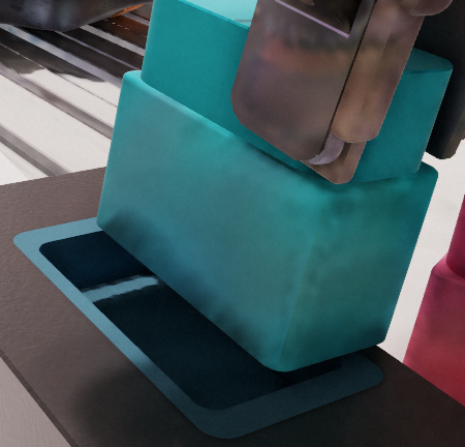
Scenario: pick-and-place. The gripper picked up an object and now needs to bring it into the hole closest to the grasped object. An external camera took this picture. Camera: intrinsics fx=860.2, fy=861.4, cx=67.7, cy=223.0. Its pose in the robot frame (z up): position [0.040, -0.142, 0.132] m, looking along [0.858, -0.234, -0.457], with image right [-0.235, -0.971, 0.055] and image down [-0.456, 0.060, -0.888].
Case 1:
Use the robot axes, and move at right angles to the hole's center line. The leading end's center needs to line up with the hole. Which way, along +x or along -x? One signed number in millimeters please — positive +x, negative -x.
-1.4
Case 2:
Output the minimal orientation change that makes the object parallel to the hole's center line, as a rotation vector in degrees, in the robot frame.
[-4, 1, 0]
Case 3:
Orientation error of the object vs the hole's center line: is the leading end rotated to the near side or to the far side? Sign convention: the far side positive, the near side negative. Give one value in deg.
-1
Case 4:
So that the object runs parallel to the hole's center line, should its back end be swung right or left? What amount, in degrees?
4° left
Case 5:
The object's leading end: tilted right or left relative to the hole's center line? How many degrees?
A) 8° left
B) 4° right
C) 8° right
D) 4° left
D
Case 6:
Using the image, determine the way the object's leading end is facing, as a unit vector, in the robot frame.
[0.01, 0.07, -1.00]
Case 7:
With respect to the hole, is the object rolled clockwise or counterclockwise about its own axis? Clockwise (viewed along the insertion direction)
Counterclockwise
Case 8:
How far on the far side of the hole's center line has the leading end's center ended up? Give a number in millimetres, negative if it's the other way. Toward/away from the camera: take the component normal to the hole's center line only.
6.4
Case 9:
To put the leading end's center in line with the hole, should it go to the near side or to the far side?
Near side
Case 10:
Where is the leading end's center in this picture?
[229, 275]
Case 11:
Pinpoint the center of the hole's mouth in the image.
[178, 298]
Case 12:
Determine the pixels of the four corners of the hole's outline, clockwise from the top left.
[32, 245], [158, 218], [354, 363], [207, 415]
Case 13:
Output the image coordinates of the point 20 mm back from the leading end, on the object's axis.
[249, 193]
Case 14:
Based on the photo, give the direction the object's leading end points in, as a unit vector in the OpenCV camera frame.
[-0.13, 0.89, 0.45]
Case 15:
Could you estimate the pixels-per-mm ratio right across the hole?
4.6
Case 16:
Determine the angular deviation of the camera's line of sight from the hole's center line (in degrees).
59
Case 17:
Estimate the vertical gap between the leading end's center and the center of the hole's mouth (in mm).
4.0
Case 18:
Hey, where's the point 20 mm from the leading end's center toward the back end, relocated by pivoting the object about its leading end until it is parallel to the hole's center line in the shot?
[242, 193]
